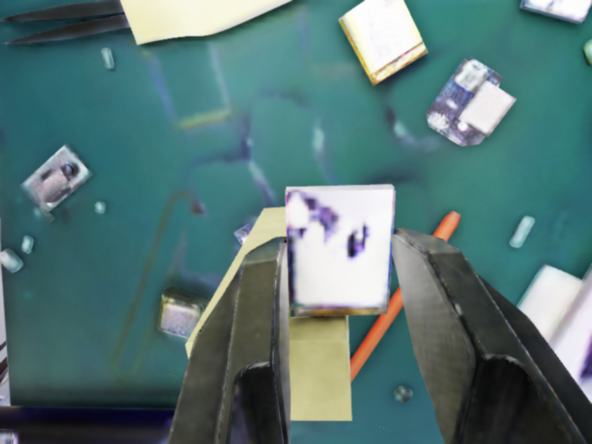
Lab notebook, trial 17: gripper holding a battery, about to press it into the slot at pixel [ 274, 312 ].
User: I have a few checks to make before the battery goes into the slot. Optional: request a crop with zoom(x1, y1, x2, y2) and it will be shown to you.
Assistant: zoom(150, 30, 510, 390)
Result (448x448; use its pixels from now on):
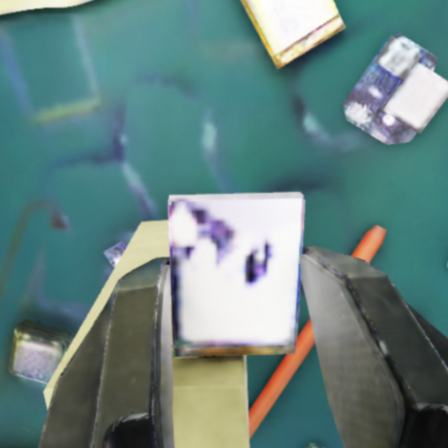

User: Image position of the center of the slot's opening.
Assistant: (154, 351)

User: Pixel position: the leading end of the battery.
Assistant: (233, 351)

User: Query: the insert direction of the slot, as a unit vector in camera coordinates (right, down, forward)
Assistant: [0.10, 0.94, 0.33]

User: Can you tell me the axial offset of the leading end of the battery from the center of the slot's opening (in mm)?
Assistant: 1.7 mm

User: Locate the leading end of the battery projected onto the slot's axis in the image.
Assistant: (154, 345)

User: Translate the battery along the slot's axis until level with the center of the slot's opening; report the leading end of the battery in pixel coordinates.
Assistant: (234, 357)

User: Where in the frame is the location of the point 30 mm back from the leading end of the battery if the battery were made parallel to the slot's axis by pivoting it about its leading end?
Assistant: (224, 225)

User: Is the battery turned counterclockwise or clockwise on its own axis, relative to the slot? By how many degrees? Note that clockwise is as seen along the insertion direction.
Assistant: counterclockwise, 7 degrees

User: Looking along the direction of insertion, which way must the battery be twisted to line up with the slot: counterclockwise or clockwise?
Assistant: clockwise

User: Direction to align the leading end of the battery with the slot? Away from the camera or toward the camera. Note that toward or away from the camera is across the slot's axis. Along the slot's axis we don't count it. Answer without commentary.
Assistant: away

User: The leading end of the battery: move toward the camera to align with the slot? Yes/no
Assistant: no

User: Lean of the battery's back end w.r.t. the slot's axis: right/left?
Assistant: right

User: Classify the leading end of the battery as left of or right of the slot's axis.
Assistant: right

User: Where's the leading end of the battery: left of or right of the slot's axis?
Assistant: right
